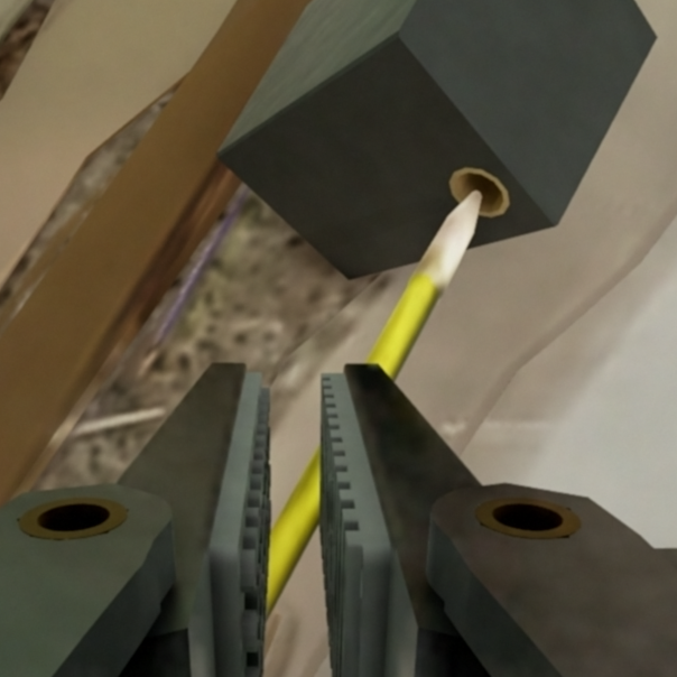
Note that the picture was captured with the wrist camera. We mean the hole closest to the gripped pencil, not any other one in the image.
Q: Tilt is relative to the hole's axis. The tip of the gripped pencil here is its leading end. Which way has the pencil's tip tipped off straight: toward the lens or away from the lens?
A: Away from the lens, by 13.9°.

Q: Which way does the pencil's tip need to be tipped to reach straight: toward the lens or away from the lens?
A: Toward the lens, by 13.9°.

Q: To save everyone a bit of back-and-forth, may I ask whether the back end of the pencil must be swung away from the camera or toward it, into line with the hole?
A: Away
